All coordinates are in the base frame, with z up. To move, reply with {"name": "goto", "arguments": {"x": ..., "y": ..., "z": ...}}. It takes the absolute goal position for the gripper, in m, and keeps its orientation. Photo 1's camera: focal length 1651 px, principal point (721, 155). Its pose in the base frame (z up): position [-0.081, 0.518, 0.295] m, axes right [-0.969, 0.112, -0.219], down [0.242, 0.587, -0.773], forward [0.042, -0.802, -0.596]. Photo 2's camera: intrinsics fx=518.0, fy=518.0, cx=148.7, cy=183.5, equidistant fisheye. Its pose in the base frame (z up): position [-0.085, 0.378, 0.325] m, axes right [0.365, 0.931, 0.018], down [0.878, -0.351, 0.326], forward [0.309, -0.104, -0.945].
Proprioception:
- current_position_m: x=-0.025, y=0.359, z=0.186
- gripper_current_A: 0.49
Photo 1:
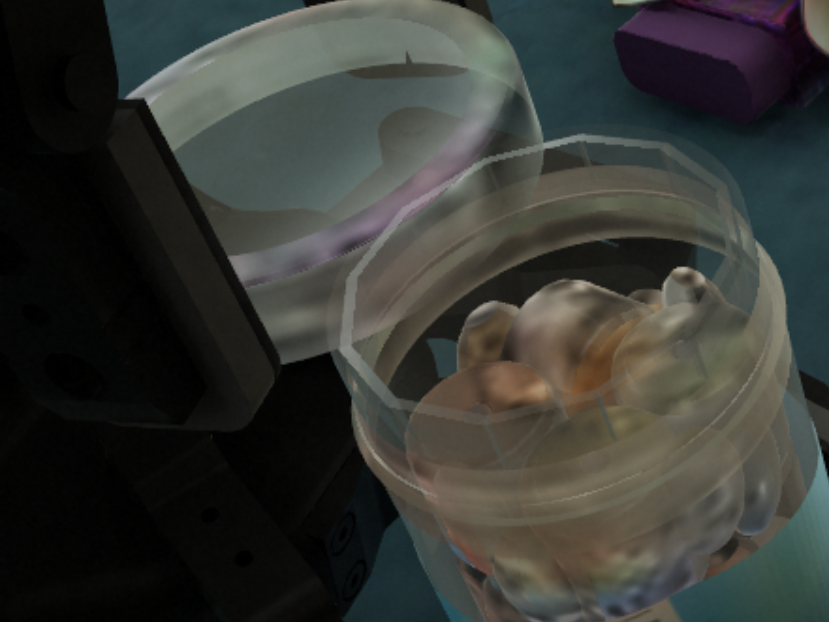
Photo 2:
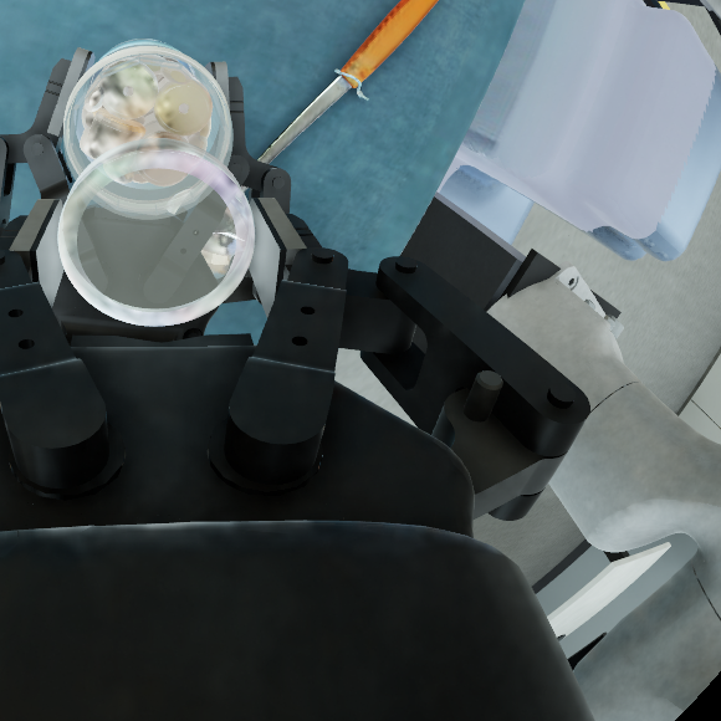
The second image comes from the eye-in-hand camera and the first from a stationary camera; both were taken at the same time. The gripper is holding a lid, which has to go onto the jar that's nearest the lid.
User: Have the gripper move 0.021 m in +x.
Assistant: {"name": "goto", "arguments": {"x": -0.004, "y": 0.359, "z": 0.186}}

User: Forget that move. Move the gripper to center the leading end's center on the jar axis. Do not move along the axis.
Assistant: {"name": "goto", "arguments": {"x": -0.048, "y": 0.367, "z": 0.186}}
